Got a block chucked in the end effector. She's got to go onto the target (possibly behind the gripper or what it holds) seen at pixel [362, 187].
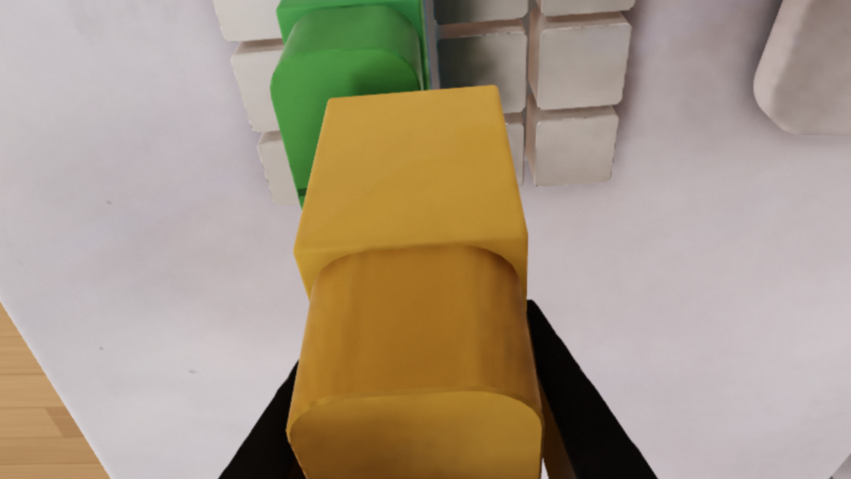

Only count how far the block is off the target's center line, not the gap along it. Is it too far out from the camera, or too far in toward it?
Too far out from the camera, 5.0 mm.

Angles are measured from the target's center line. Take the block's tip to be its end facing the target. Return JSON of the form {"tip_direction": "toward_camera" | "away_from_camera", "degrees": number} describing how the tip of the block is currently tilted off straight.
{"tip_direction": "toward_camera", "degrees": 2.2}

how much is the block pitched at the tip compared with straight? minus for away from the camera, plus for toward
+2.2°

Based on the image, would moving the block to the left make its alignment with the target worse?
No

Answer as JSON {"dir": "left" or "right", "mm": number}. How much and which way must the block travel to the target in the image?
{"dir": "left", "mm": 13.6}

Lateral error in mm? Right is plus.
13.6 mm
